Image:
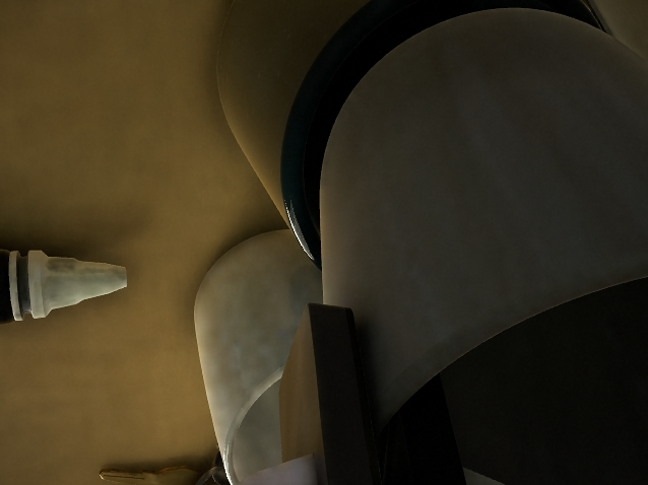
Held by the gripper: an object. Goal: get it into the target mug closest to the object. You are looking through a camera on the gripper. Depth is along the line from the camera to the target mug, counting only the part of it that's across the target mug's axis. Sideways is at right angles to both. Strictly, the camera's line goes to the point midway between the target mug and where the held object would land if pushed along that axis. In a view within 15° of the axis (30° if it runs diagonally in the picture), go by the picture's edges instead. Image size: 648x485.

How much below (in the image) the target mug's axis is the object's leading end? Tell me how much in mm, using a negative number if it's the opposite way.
-2.5
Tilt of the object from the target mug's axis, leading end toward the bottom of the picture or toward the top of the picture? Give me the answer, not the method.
up
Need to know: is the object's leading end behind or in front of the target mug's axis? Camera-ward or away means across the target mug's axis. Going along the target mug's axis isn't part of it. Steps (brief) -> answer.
Leading end at [480, 159], target mug at [461, 157]
Gap along the axis ≈ 14.9 mm
Pushed straight in, it lands at [453, 138]
Its miss has a component of 18.4 px toward the viewer
Scale that way ≈ 3.2 px/mm
Offset = 18.4 / 3.2 = 5.7 mm
=> in front
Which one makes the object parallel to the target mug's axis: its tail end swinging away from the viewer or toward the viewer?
away
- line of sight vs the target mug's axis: 36°
